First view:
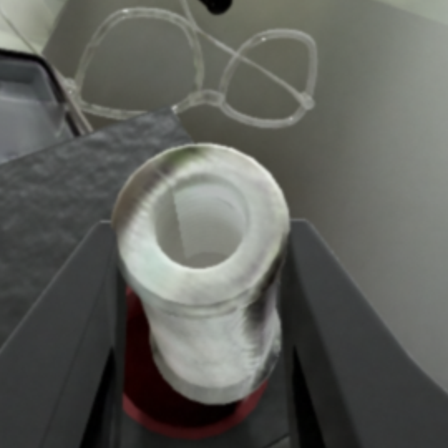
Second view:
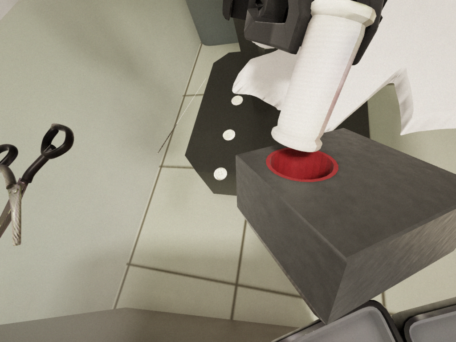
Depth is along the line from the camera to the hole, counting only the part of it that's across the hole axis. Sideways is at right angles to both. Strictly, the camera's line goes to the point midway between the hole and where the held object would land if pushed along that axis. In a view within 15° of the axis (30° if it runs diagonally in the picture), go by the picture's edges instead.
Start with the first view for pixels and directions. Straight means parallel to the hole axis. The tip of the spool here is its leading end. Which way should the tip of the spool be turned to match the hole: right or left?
Left

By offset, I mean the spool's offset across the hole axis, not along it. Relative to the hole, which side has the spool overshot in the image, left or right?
Right

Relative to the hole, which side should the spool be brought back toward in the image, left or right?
Left

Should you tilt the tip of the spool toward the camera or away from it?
toward

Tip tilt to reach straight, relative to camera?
12° toward the camera.
